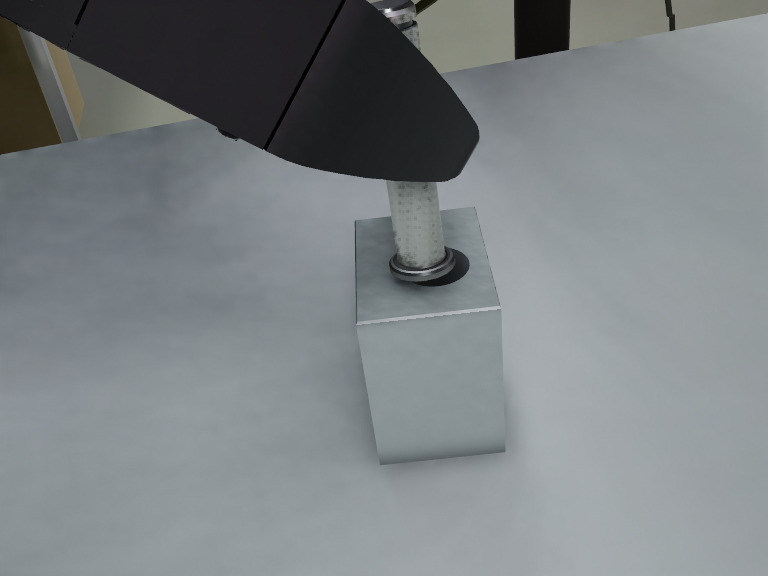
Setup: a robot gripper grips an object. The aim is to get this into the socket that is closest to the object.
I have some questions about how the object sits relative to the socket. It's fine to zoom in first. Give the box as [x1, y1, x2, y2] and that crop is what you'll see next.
[330, 170, 490, 330]
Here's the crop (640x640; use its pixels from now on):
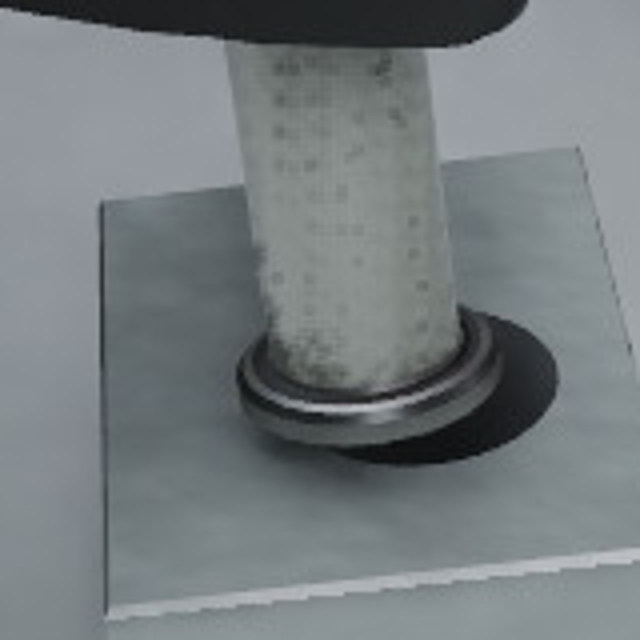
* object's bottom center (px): (370, 383)
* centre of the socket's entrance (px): (420, 384)
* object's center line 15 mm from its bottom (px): (338, 143)
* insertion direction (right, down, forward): [0.11, 0.80, 0.59]
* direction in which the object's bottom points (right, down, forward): [0.14, 0.86, 0.50]
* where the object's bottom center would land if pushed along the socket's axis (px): (373, 409)

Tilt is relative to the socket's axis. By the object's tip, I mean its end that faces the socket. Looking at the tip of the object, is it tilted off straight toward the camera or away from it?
Toward

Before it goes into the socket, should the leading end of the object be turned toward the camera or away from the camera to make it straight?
away

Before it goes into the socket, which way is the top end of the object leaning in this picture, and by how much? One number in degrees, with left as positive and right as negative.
1.8°

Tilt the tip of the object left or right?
Left

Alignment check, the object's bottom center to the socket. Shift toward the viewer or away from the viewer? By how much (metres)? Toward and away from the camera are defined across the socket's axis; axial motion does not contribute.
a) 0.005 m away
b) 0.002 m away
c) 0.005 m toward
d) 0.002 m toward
b

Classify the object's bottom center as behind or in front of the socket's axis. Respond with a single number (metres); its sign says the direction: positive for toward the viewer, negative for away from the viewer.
+0.002
